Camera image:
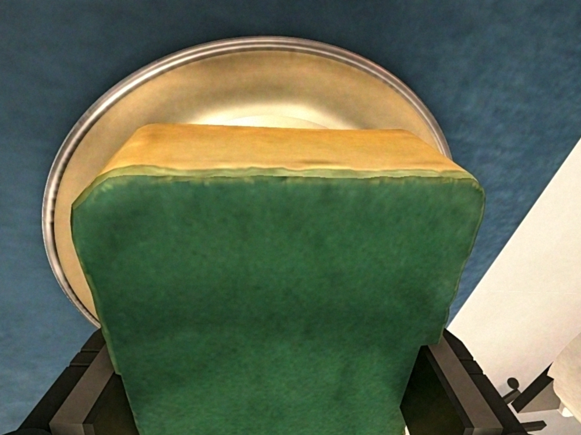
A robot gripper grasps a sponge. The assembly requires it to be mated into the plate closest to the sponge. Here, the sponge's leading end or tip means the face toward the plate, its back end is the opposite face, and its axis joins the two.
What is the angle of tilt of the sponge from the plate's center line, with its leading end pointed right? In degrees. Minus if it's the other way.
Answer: 0
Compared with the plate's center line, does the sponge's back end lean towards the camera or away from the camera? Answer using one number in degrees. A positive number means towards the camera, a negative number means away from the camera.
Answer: 5
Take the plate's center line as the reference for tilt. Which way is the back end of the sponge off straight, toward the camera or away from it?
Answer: Toward the camera, by 5°.
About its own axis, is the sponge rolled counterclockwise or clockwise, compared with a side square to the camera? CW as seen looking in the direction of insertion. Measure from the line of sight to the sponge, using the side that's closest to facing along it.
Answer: clockwise
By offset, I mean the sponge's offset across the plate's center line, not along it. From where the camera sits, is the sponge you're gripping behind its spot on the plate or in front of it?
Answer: In front
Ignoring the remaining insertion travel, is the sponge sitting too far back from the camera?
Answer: No.
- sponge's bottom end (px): (275, 308)
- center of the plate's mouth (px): (272, 258)
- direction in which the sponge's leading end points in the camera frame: [-0.18, -0.49, 0.85]
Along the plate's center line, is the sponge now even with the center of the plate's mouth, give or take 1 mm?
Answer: no
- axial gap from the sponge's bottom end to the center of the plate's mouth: 23.8 mm
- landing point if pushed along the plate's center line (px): (265, 257)
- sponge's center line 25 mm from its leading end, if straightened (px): (290, 388)
